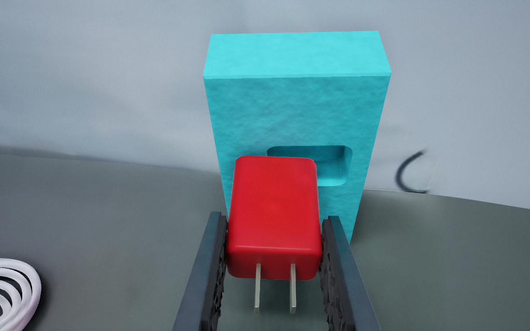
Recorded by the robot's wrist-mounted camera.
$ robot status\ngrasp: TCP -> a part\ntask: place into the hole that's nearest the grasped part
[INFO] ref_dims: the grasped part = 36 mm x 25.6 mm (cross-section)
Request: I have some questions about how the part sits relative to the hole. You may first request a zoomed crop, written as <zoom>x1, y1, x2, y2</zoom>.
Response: <zoom>150, 70, 390, 310</zoom>
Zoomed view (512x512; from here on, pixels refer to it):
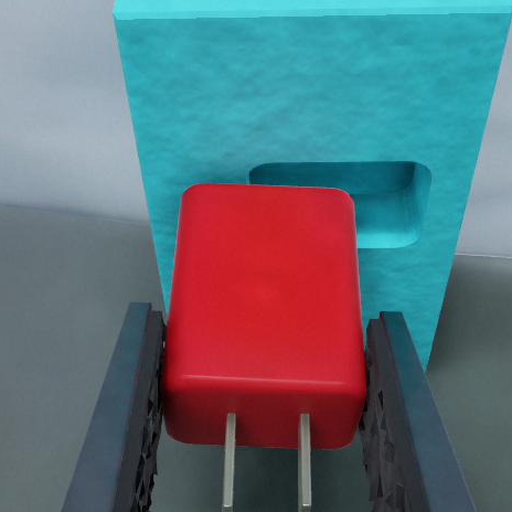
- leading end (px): (265, 221)
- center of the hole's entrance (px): (336, 207)
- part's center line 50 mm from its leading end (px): (261, 438)
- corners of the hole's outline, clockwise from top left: (245, 162), (435, 160), (418, 247), (249, 248)
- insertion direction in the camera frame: [0.02, -0.75, 0.66]
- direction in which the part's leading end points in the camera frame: [0.03, -0.76, 0.65]
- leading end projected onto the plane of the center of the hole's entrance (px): (265, 214)
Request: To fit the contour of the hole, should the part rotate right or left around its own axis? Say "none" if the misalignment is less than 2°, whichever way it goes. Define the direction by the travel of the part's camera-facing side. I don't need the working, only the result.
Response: left
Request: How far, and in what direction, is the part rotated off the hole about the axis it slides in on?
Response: 3 degrees clockwise
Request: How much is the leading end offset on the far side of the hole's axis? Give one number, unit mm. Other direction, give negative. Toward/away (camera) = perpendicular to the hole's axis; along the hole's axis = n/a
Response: +1
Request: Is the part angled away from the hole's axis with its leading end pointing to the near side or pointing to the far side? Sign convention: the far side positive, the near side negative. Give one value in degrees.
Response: -1
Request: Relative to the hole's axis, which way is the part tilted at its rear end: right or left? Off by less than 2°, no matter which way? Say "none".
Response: none
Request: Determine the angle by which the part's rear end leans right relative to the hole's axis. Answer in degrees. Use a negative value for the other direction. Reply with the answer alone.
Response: -1
